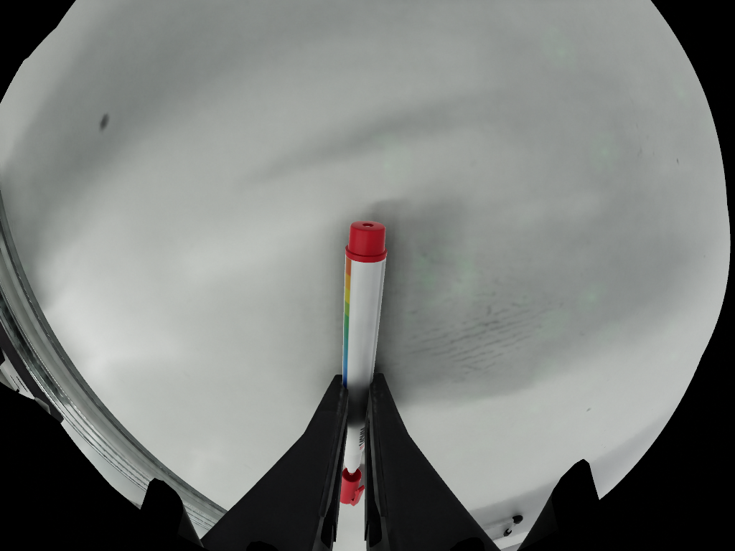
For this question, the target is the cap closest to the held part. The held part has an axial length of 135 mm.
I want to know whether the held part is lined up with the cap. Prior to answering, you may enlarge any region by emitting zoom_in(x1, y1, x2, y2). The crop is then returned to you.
zoom_in(300, 420, 400, 520)
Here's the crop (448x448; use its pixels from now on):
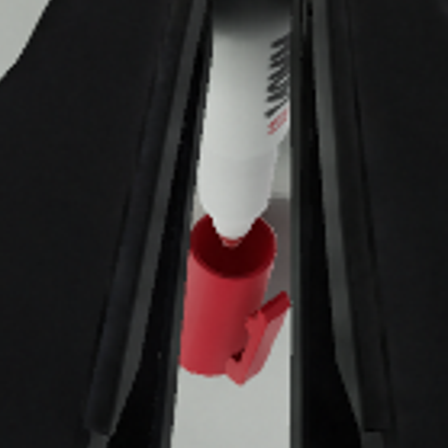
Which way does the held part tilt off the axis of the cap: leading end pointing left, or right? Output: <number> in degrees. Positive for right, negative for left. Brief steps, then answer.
Leading end at (231, 242)
50 mm back along its center line: (243, 46)
If it were straight, that would be at (280, 34)
The difference has a component of 33.1 px left
At about 10.74 px/mm, that's 33.1 / 10.74 = 3.1 mm
Its tail end leans asin(3.1 / 50) = 4° that way, so its leading end points right
So: +4
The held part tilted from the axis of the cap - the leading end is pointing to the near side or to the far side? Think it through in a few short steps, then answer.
If it were straight, the held part would be seen about 25° from end-on
It's seen about 23° from end-on
Its tail end leans 25 - 23 = 2° to the near side, so its leading end points to the far side
So: far side
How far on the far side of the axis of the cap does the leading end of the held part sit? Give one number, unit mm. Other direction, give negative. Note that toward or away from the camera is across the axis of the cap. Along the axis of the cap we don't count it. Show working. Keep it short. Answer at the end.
Leading end at (231, 242), cap at (233, 243)
Gap along the axis ≈ 0.9 mm
Pushed straight in, it lands at (230, 245)
Its miss has a component of 2.7 px to the near side
Scale that way ≈ 6.76 px/mm
Offset = 2.7 / 6.76 = 0.4 mm
So: -0.4
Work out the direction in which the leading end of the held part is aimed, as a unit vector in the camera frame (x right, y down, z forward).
[-0.06, 0.89, 0.45]
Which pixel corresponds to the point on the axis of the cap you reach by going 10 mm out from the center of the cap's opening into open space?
(241, 211)
